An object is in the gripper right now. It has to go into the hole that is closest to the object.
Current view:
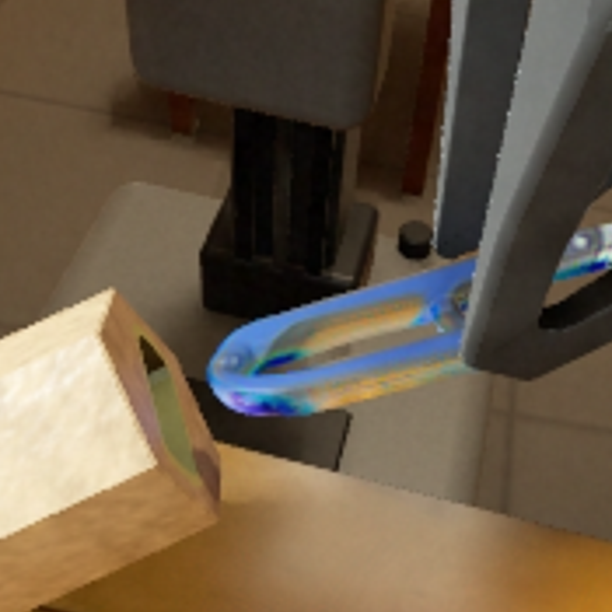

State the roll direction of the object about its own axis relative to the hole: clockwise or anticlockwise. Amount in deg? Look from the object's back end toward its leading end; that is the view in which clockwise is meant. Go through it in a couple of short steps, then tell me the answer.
Across its leading end, its midline runs from [210, 367] to [212, 399]
Matched to the hole, that would run from [209, 365] to [213, 401]
So it's rolled about 8° clockwise
=> 8 deg clockwise

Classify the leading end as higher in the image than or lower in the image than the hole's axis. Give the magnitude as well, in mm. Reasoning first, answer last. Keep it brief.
Leading end at [211, 383], hole at [166, 403]
Gap along the axis ≈ 8.5 mm
Pushed straight in, it lands at [167, 403]
Its miss has a component of 0.5 px toward the bottom of the picture
Scale that way ≈ 5.68 px/mm
Offset = 0.5 / 5.68 = 0.1 mm
=> 0.1 mm lower

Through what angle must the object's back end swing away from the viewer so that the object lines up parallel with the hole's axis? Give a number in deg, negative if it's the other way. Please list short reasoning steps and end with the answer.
If it were straight, the object would be seen about 78° from end-on
It's seen about 76° from end-on
Its back end leans 78 - 76 = 2° toward the viewer, so its leading end points away from the viewer
=> 2

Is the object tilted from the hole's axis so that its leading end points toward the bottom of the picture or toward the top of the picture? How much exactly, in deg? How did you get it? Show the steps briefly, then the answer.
Leading end at [211, 383]
50 mm back along its center line: [483, 310]
If it were straight, that would be at [466, 264]
The difference has a component of 48.8 px toward the bottom of the picture
At about 5.63 px/mm, that's 48.8 / 5.63 = 8.7 mm
Its back end leans asin(8.7 / 50) = 10° that way, so its leading end points toward the top of the picture
=> 10 deg up
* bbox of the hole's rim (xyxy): [138, 334, 196, 475]
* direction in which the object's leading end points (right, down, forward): [-0.97, 0.26, -0.01]
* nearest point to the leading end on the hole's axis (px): [210, 383]
